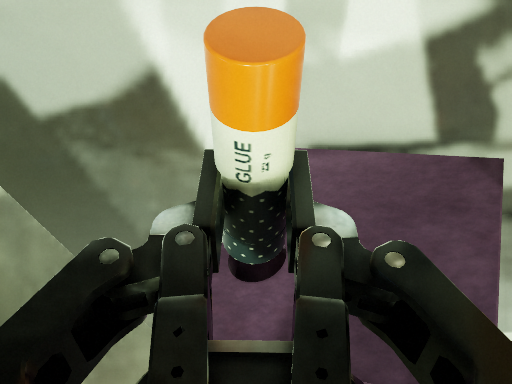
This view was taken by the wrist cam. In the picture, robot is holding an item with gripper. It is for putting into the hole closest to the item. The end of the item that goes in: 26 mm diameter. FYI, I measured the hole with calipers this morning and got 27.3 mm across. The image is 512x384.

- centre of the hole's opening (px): (256, 256)
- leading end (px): (253, 237)
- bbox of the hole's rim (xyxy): [228, 233, 286, 282]
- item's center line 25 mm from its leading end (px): (253, 200)
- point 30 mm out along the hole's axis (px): (238, 213)
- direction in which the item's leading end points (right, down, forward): [0.01, 0.62, 0.78]
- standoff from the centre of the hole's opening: 0.021 m
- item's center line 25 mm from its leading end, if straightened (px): (237, 195)
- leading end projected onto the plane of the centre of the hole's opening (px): (265, 266)

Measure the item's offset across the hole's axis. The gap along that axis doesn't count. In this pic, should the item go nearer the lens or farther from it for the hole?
Farther

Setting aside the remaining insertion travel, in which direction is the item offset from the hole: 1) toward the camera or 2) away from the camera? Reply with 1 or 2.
1

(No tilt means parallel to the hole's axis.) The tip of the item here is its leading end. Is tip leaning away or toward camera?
away

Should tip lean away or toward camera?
toward

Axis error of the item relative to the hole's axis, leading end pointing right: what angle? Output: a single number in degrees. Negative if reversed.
-11.2

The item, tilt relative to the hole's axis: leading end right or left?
left
